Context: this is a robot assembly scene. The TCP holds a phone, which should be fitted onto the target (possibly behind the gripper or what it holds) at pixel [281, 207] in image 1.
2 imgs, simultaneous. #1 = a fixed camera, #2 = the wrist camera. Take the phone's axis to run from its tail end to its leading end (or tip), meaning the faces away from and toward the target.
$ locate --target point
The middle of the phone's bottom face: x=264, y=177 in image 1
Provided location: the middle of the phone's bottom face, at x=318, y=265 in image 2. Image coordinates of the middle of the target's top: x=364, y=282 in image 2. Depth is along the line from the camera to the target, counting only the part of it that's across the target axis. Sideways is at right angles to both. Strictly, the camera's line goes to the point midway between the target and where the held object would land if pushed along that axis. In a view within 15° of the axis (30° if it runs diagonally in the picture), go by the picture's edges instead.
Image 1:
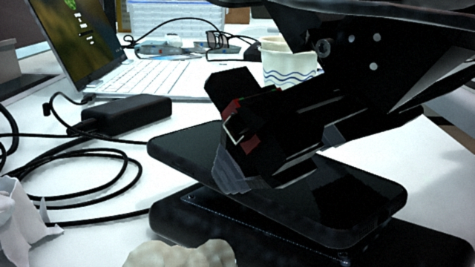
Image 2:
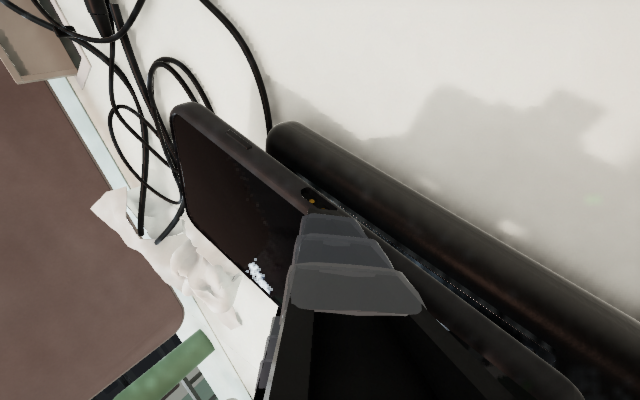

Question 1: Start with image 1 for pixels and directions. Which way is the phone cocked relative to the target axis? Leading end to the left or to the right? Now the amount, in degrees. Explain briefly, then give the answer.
Leading end at x=264, y=177
10 mm back along its center line: x=265, y=163
If it were straight, that would be at x=265, y=162
The difference has a component of 0.6 px to the right
At about 1.54 px/mm, that's 0.6 / 1.54 = 0.4 mm
Its tail end leans asin(0.4 / 10) = 2° that way, so its leading end points to the left
Final answer: 2° left

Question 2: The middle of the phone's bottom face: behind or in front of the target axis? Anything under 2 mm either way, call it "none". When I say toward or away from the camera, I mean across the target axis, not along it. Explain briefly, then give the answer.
Image 1: leading end at x=264, y=177, target at x=281, y=207
Image 2: leading end at x=318, y=265, target at x=364, y=282
Let g be the gap along the axis, d the offset away from image 1's camera, and s the offset to the right in image 1
s ≈ -11.8 mm
In image 1 it looks 19.0 mm out along the axis: 0.89 g + 0.45 d + 0.01 s = 19.0
In image 2 it looks 7.7 mm out along the axis: 0.82 g - 0.45 d - 0.35 s = 7.7
Solving: g = 13.3 mm, d = 16.2 mm
Final answer: Behind

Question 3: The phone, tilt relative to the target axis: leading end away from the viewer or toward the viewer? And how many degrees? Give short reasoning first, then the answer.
If it were straight, the phone would be seen about 67° from end-on
It's seen about 64° from end-on
Its tail end leans 67 - 64 = 3° toward the viewer, so its leading end points away from the viewer
Final answer: 3° away

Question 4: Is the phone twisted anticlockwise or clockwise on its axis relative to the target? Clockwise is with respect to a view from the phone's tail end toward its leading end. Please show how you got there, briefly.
Across its leading end, its midline runs from x=183, y=141 to x=379, y=227
Matched to the target, that would run from x=175, y=144 to x=386, y=221
So it's rolled about 6° clockwise
Final answer: Clockwise

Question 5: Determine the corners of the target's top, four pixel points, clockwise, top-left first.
x=177, y=198, x=237, y=169, x=394, y=217, x=349, y=264

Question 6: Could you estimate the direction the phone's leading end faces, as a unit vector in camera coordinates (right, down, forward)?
[-0.05, 0.93, 0.35]

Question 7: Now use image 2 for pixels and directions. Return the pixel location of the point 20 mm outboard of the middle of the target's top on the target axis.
x=339, y=313

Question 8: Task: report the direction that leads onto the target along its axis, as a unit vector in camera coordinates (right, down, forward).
[0.63, -0.44, 0.63]

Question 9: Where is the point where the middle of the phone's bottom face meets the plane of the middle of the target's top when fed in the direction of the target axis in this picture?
x=336, y=248

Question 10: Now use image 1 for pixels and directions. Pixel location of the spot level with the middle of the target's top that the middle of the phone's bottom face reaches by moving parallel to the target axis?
x=264, y=195

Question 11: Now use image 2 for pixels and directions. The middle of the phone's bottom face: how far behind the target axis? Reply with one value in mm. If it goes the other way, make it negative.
-3.7

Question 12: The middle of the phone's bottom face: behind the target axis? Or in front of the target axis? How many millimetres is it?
3.7 mm in front
